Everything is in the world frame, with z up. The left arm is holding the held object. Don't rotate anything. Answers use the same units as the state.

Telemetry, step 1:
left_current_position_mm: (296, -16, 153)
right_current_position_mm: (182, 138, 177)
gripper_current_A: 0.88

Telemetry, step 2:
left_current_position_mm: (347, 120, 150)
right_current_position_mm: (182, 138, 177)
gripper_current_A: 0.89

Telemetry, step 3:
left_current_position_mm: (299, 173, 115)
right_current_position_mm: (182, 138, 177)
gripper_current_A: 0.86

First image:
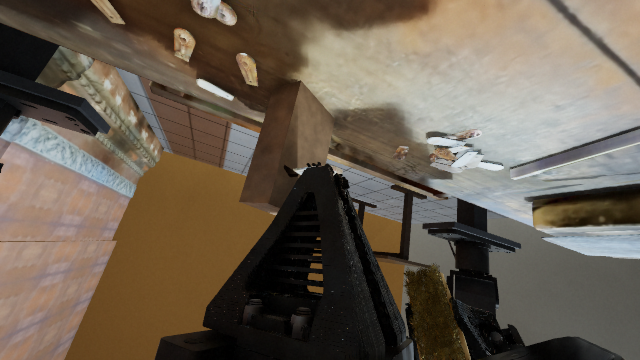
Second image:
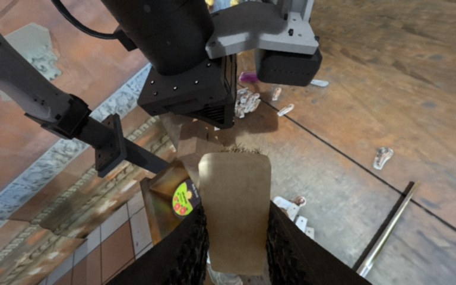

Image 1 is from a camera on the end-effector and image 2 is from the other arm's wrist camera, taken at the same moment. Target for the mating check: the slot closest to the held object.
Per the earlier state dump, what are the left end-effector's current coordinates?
(299, 173, 115)
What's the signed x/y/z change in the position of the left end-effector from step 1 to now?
(3, 189, -38)
